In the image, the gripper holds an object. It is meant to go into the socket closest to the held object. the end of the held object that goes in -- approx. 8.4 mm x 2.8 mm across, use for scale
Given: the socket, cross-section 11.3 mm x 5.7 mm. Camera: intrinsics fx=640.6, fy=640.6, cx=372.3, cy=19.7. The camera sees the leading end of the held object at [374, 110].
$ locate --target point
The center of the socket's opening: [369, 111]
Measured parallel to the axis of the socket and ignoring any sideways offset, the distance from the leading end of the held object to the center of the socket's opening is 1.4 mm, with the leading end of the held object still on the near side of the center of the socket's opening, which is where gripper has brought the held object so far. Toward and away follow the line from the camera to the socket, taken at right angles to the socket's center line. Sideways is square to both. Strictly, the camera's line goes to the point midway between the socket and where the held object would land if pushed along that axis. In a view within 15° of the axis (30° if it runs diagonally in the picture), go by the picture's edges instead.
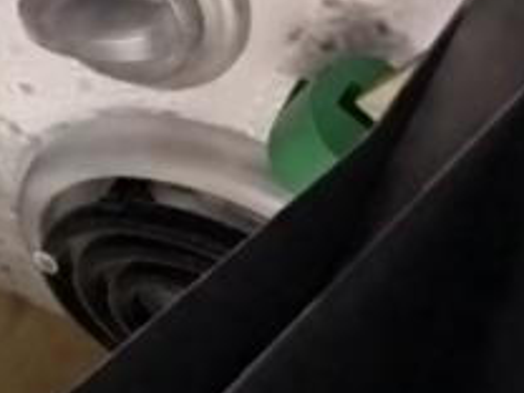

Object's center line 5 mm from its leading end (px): [385, 104]
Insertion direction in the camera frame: [-0.43, 0.43, 0.79]
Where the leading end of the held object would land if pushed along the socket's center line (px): [371, 113]

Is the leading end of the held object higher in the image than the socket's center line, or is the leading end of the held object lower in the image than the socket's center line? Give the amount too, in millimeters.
Lower, 0.4 mm

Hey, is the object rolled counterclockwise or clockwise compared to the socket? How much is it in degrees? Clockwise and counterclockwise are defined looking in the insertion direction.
Clockwise, 6°

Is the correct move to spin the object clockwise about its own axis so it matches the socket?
No

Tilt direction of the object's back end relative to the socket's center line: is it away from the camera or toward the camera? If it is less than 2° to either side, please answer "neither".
Toward

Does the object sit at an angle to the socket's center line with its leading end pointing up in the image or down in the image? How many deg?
Up, 3°
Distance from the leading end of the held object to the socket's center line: 0.4 mm
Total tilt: 8°
